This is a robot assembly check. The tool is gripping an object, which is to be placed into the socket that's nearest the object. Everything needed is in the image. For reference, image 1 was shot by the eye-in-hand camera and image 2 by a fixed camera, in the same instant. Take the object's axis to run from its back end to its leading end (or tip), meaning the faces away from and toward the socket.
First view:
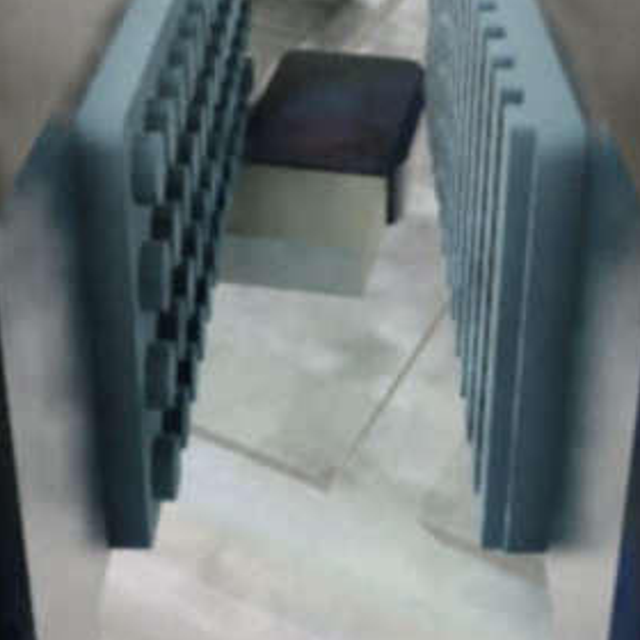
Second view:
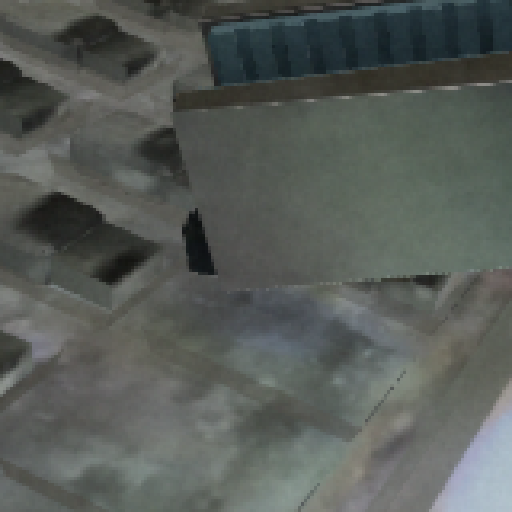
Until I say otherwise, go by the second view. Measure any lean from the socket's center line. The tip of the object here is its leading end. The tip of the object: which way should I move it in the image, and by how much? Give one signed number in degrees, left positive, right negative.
10°
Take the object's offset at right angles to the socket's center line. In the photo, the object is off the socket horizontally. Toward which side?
The right side
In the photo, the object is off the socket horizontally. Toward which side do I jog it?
The left side
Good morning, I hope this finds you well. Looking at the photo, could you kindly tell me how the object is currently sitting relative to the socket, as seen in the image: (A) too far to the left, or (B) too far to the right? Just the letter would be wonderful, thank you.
B
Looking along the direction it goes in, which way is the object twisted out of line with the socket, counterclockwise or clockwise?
It's twisted 17° counterclockwise out of line.
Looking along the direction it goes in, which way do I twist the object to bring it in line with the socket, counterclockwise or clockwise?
Twist it 17° clockwise.
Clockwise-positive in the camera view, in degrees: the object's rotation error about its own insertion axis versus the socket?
-17°
